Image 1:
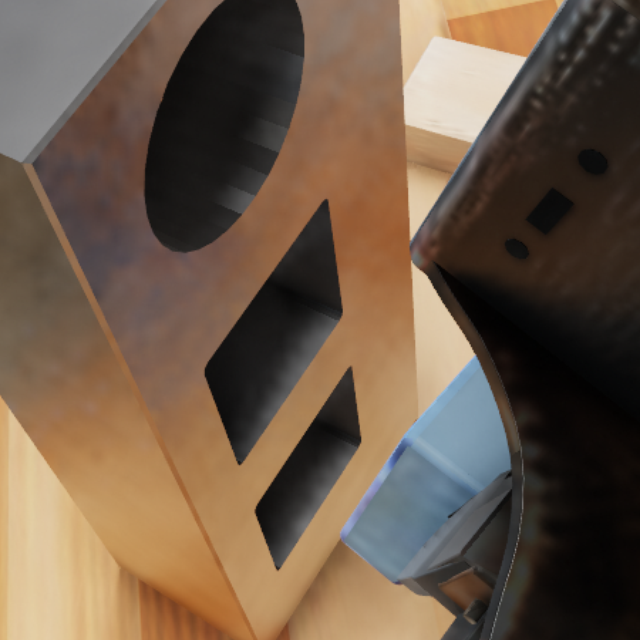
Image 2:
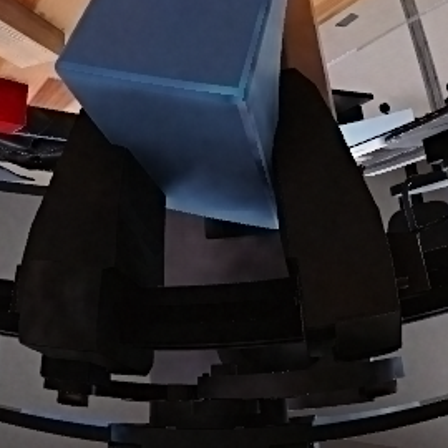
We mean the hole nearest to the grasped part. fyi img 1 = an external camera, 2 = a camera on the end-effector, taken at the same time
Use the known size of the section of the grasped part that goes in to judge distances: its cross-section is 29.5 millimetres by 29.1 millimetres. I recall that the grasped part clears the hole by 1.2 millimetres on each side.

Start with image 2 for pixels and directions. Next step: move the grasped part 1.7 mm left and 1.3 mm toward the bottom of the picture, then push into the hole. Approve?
No. Swing the grasped part's rear end 6 degrees left and 14 degrees toward the bottom of the picture, pivoting on its leading end. Twist it 17 degrees counterclockwise, as seen from its rear end. Then make that move, and slide it straight in.
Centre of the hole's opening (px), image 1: (280, 338)
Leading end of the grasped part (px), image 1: (424, 424)
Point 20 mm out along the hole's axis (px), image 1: (403, 397)
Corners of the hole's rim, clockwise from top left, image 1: (327, 195), (344, 313), (238, 468), (202, 369)
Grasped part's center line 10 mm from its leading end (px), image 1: (485, 470)
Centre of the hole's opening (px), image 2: (251, 182)
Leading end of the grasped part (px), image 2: (236, 165)
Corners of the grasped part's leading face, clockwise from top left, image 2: (197, 108), (304, 121), (281, 231), (164, 208)
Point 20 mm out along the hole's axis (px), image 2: (233, 173)
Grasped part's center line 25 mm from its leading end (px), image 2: (216, 120)
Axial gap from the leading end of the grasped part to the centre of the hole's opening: 24.1 mm
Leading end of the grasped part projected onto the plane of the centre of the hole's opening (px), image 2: (257, 177)
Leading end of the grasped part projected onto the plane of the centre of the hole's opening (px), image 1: (275, 352)
